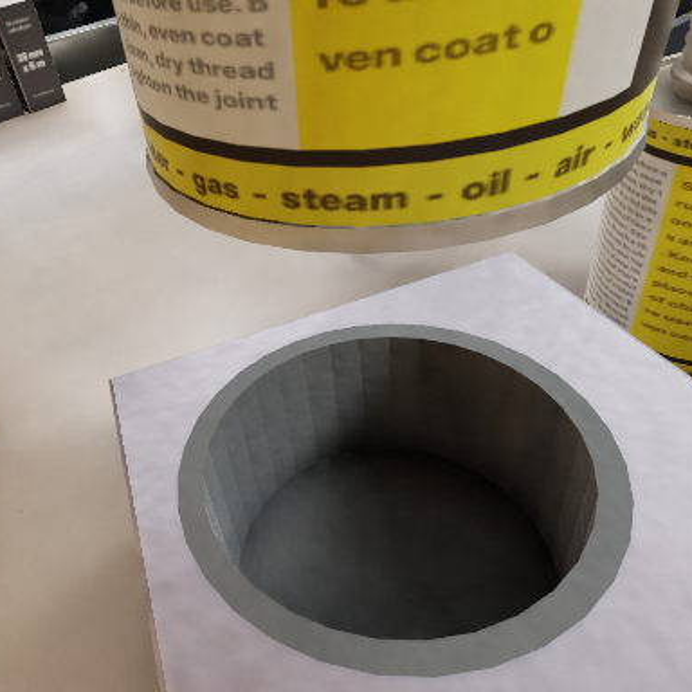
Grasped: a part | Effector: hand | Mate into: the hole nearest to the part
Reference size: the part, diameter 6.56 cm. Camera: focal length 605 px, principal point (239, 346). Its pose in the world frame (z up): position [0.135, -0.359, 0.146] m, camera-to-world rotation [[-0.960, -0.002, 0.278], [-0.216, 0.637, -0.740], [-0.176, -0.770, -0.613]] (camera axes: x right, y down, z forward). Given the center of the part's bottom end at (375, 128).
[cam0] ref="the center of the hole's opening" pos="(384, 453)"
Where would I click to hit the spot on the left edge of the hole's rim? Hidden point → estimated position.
(205, 453)
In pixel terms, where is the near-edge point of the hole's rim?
(391, 640)
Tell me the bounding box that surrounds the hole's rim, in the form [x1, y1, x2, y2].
[203, 337, 596, 640]
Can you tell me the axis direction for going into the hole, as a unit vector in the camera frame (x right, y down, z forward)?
[0.18, 0.77, 0.61]
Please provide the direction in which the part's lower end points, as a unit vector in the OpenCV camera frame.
[0.13, 0.75, 0.64]
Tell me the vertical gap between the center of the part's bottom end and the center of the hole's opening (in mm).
60 mm
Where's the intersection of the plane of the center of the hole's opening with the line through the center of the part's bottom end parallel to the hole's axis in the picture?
(386, 421)
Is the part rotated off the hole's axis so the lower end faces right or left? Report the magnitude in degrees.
Left, 3°
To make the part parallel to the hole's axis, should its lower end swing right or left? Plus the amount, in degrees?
Right, 3°
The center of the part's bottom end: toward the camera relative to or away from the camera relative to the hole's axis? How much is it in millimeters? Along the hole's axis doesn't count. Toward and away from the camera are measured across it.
Away, 8 mm
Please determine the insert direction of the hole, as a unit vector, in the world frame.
[0.00, 0.00, -1.00]
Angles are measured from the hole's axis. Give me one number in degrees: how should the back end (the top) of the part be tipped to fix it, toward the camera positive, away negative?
-2°
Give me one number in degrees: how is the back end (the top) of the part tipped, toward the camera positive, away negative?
+2°
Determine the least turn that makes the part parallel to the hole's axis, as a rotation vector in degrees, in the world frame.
[2, 3, 0]
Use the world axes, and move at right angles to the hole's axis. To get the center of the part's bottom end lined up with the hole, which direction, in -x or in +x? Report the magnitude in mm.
0 mm
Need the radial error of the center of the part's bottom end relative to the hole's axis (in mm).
8 mm
